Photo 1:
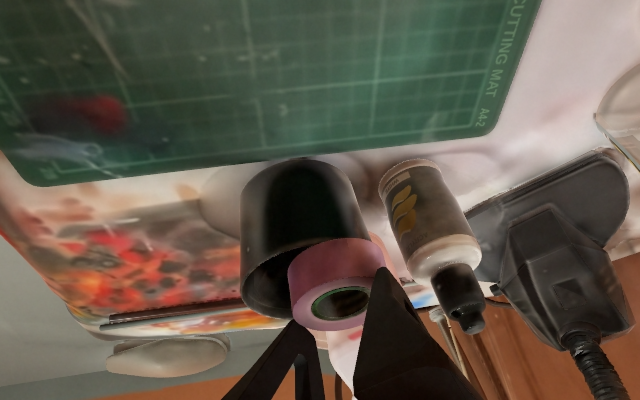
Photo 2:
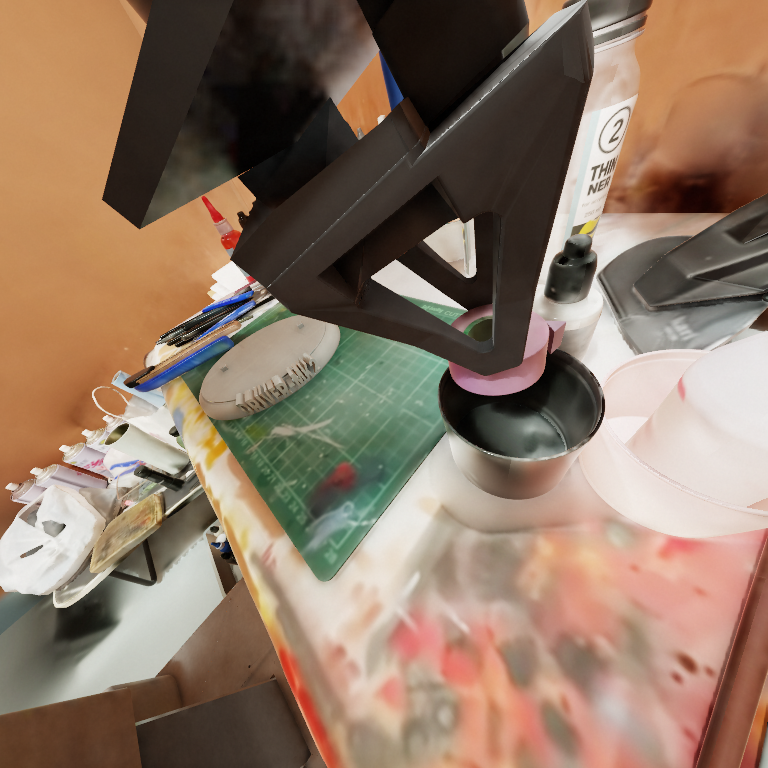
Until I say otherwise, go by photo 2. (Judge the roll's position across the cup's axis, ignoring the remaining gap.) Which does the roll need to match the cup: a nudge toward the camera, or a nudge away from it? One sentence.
It needs a nudge toward the camera.
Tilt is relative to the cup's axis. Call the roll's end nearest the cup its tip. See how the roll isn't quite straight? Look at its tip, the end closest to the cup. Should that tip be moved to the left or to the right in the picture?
Left
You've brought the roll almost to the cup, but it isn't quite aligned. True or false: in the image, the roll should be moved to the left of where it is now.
False
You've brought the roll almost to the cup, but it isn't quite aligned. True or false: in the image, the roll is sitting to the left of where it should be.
True
